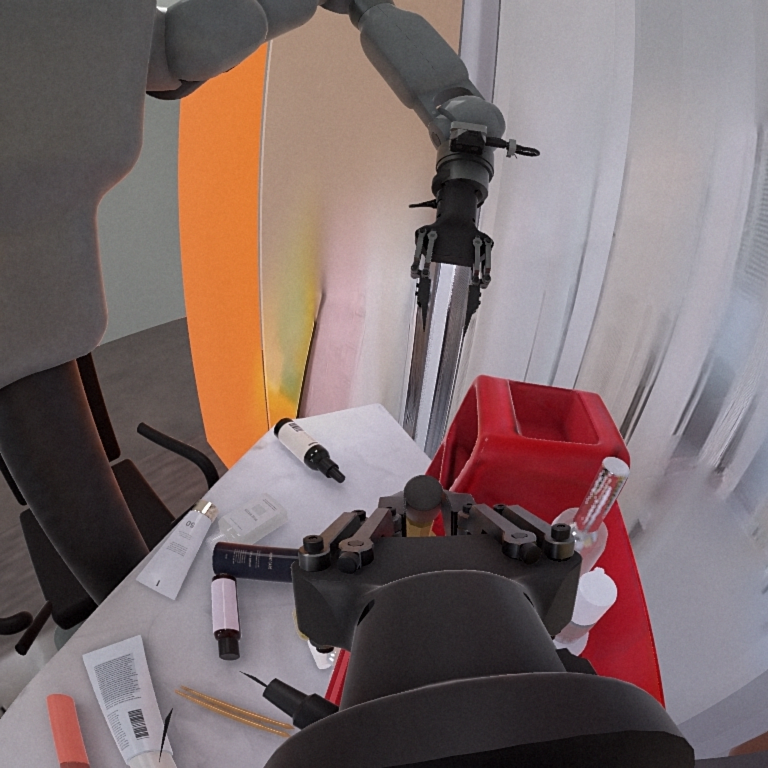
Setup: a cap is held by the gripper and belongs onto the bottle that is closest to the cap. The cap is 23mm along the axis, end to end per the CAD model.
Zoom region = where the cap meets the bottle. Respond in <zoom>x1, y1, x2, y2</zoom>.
<zoom>360, 440, 470, 550</zoom>
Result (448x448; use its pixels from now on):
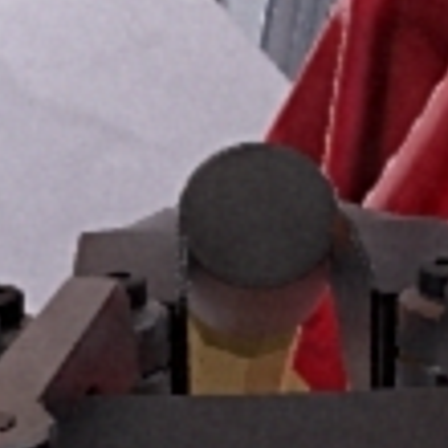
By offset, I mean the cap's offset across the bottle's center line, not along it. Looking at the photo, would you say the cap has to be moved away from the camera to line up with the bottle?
No
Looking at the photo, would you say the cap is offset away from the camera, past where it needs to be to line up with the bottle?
Yes
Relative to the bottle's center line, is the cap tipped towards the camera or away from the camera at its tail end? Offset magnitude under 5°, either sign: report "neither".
towards
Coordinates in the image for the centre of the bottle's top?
(244, 315)
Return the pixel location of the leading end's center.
(253, 271)
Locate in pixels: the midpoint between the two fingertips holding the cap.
(252, 222)
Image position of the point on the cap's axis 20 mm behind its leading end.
(258, 220)
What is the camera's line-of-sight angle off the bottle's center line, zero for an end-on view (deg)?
42°
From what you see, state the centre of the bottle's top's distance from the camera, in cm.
24.1 cm
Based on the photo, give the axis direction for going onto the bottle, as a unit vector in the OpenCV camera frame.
[-0.08, 0.87, 0.49]
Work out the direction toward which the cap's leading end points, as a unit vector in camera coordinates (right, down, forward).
[0.06, 0.62, 0.79]
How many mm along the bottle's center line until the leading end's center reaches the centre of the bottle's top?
6.7 mm
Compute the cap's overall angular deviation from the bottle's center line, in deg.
24°
